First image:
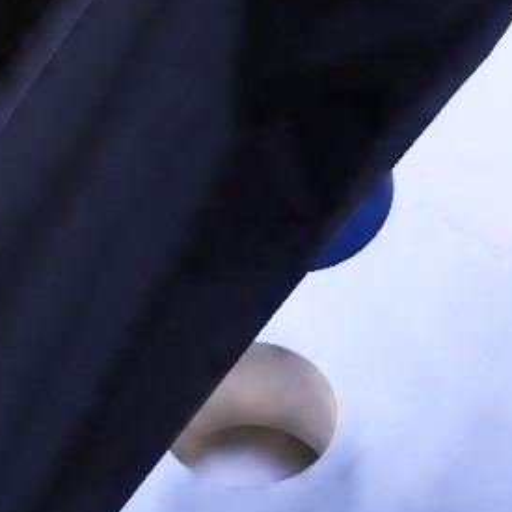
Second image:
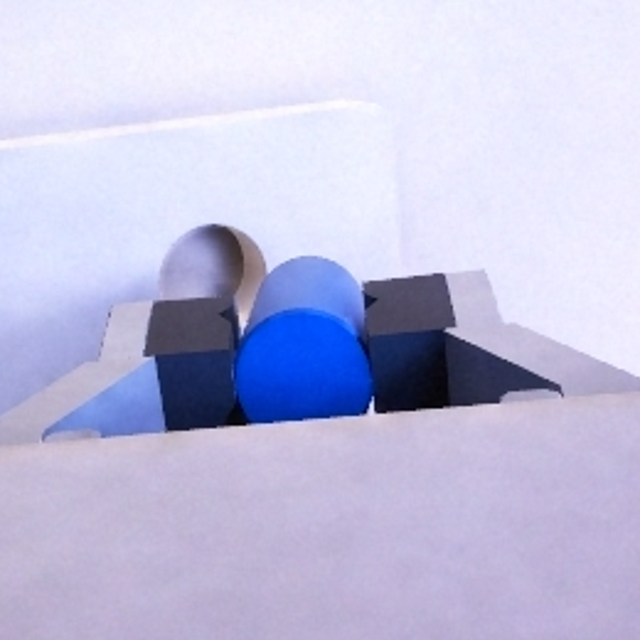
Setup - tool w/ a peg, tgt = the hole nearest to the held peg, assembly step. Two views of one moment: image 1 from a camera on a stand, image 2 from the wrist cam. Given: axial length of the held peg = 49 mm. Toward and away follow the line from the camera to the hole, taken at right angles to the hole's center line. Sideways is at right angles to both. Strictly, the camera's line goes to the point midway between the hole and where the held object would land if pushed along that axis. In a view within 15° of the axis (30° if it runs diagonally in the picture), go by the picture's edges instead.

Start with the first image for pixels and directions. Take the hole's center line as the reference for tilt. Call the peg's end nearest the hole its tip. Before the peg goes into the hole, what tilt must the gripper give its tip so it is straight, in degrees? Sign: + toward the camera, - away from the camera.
+14°
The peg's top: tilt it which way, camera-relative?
Away from the camera.
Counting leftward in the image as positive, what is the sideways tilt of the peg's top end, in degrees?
13°
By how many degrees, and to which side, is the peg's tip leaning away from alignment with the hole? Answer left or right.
13 degrees, right
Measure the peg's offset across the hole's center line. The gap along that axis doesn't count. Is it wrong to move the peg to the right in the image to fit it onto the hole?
Yes
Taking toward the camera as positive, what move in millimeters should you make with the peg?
6 mm
